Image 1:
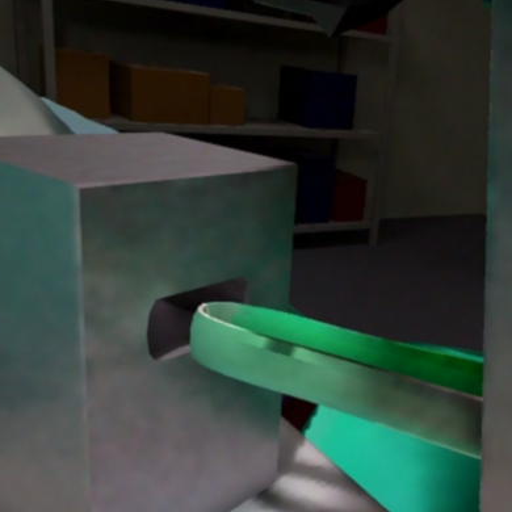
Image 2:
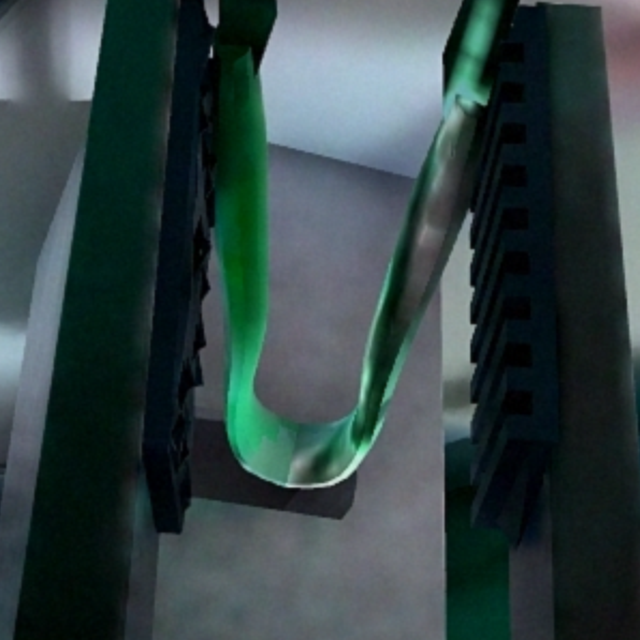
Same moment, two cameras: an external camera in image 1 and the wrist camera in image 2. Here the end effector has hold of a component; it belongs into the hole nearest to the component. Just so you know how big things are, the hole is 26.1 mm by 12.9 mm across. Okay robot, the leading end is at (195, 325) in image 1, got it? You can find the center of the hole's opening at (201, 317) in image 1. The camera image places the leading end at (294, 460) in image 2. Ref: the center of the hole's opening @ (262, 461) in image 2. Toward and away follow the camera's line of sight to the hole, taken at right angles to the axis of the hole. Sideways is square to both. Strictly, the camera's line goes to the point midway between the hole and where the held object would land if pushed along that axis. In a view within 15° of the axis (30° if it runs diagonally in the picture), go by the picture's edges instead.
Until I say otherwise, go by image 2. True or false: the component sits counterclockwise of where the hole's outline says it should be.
False.

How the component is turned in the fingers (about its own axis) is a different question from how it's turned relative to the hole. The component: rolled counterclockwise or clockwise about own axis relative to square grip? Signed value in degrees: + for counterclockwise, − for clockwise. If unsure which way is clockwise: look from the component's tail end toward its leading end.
-7.4

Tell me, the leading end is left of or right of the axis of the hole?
Right

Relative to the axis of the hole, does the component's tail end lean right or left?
Left

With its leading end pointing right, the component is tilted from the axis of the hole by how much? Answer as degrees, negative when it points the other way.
13.2
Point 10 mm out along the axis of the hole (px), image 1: (239, 332)
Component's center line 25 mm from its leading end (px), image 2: (310, 357)
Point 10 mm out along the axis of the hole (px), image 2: (286, 428)
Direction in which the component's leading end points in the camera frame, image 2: [-0.18, 0.56, 0.81]
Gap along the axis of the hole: 2.3 mm
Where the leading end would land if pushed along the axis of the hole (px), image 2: (288, 467)
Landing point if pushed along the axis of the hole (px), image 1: (187, 321)
